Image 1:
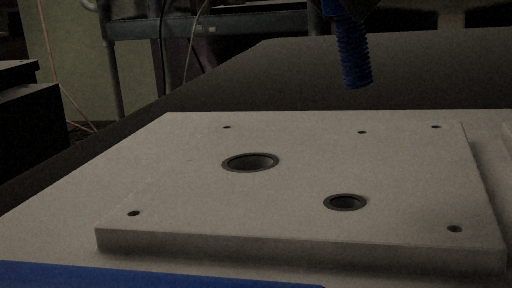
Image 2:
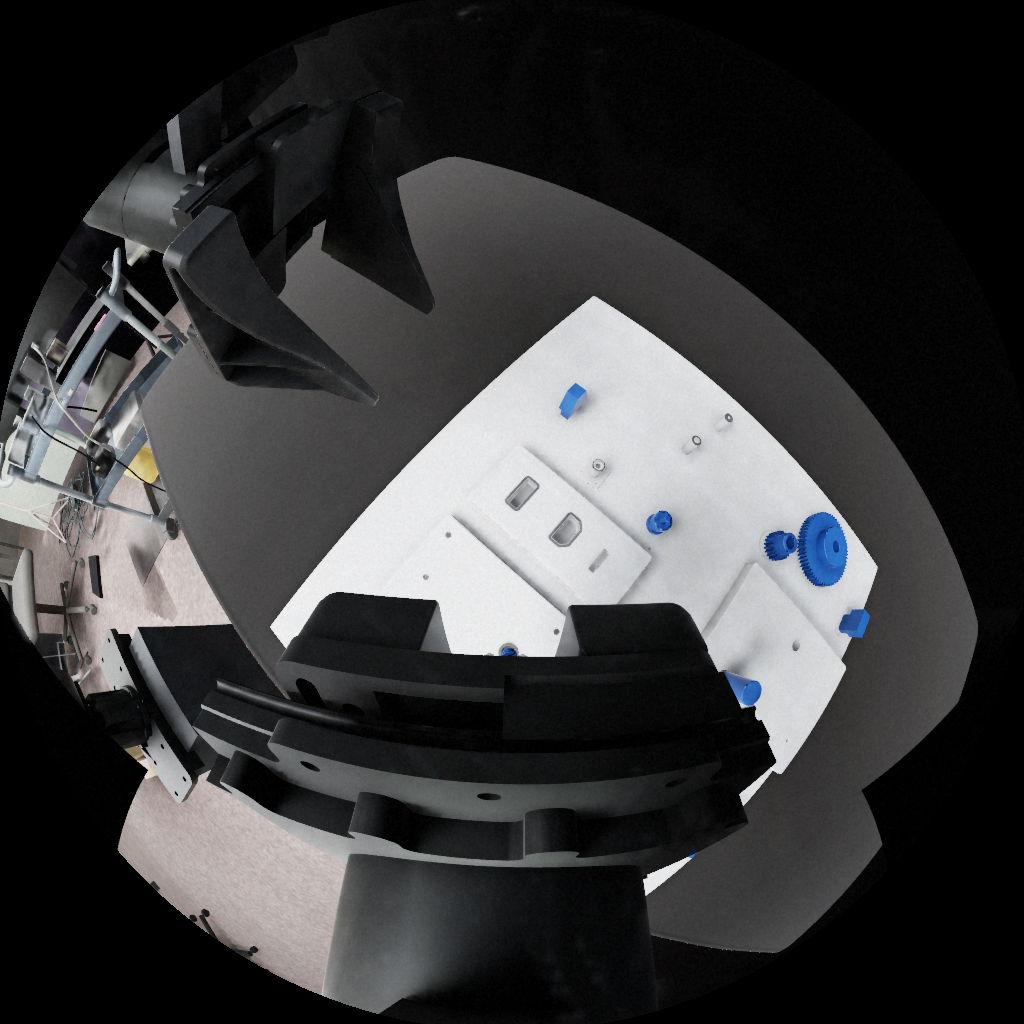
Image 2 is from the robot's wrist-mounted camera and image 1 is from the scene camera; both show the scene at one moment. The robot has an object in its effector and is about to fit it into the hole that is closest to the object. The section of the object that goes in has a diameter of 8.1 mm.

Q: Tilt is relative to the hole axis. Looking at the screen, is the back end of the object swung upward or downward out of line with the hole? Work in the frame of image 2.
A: downward
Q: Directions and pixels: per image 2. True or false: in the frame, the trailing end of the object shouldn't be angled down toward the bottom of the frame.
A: True
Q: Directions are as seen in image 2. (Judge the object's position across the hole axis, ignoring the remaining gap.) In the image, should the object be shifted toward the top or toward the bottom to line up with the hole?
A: Toward the bottom
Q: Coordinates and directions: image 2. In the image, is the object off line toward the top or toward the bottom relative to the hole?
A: Toward the top
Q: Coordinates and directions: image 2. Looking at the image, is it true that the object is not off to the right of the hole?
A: No
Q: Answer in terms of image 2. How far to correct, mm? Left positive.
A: 1.2 mm
